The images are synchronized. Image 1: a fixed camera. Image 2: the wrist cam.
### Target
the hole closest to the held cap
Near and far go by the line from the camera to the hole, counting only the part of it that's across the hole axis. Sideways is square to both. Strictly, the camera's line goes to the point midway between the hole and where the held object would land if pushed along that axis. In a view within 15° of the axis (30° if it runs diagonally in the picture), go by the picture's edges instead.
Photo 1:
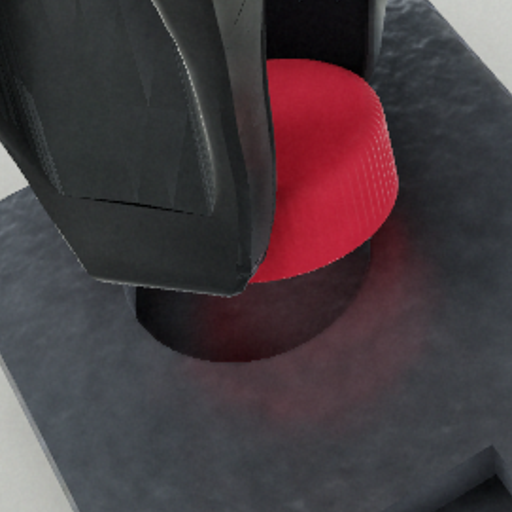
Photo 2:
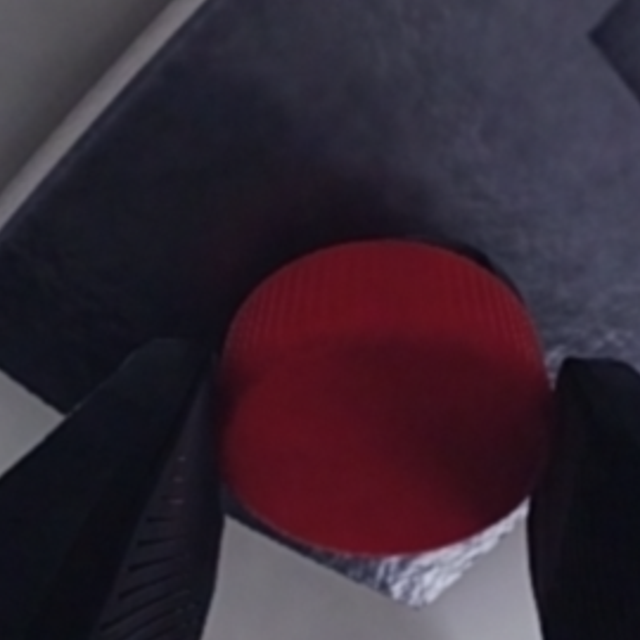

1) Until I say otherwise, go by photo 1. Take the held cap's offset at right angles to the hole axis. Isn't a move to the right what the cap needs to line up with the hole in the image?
No

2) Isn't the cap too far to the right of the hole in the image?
Yes

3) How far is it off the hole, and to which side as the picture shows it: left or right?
5 mm to the right

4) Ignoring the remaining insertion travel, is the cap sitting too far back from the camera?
Yes.

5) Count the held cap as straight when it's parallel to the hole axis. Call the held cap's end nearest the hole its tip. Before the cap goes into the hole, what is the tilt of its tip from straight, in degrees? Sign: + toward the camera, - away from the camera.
+17.1°

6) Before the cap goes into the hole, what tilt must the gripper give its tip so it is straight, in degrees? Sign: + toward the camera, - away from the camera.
-17.1°
